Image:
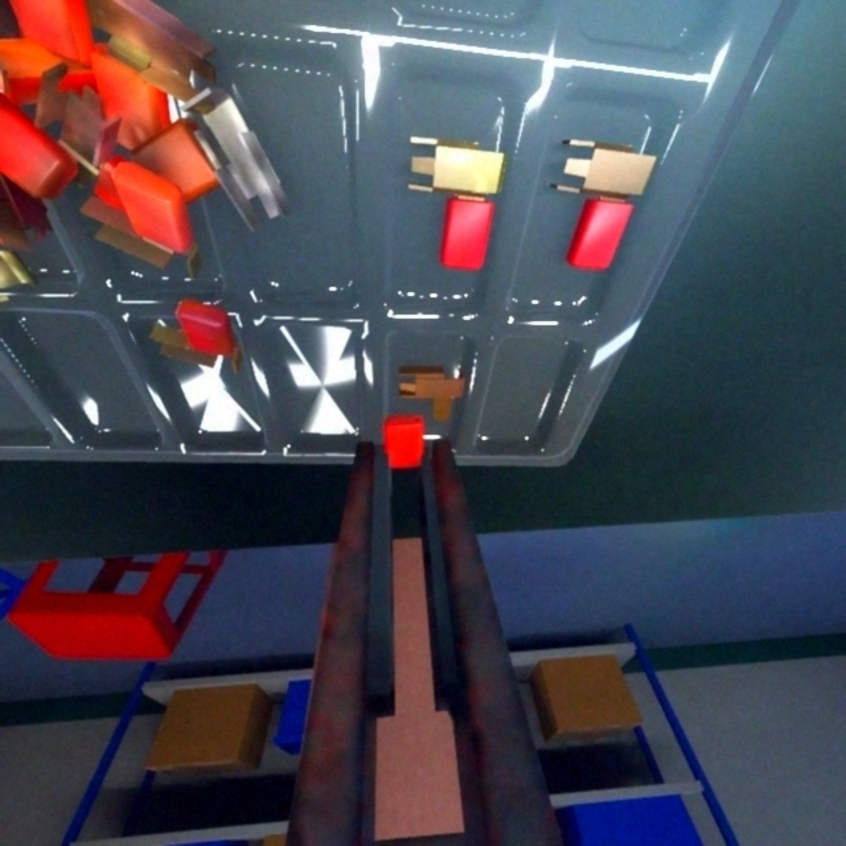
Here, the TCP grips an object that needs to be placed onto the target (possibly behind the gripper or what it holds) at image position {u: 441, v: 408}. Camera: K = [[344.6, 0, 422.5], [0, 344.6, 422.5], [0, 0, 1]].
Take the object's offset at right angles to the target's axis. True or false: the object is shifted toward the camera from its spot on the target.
True
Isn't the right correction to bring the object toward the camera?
No
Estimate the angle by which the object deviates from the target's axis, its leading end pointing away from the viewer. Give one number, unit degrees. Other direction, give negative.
7.1
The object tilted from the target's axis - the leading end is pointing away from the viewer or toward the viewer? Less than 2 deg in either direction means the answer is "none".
Away
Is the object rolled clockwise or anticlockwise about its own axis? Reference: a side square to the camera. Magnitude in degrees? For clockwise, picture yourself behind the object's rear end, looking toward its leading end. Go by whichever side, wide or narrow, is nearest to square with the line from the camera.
1.5 deg clockwise
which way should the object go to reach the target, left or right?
right
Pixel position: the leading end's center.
[403, 436]
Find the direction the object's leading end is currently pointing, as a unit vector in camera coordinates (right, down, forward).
[-0.08, -0.53, 0.84]
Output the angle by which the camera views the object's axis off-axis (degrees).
34.3
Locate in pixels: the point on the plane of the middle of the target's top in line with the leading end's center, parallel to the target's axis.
[402, 399]
